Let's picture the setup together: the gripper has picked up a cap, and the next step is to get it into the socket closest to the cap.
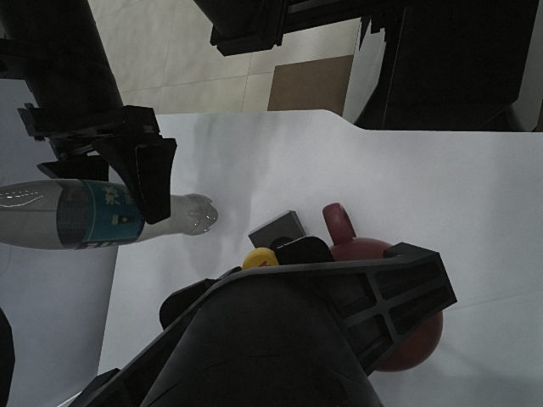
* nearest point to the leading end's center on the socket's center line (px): (288, 263)
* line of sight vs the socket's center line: 15.7 degrees
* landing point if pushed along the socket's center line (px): (262, 254)
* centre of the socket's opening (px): (284, 252)
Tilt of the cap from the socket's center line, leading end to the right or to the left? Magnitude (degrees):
Can't tell exactly from this view: probably between 24.0 degrees left and 4.0 degrees right. I'd look again from closer, or from another side.
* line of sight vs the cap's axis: 16.2 degrees
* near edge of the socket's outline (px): (282, 236)
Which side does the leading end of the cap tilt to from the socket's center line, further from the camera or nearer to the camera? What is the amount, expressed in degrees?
Can't tell exactly from this view: probably between 13.0 degrees nearer and 15.0 degrees further. I'd look again from closer, or from another side.
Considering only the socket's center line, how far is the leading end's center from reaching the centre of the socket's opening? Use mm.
Unclear at this size: probably 21 to 42 mm. A closer look would settle it.
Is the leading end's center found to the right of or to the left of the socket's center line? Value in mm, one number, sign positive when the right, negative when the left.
-22.0
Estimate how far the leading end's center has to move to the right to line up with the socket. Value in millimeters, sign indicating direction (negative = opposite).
22.0
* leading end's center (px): (261, 266)
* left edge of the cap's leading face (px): (243, 269)
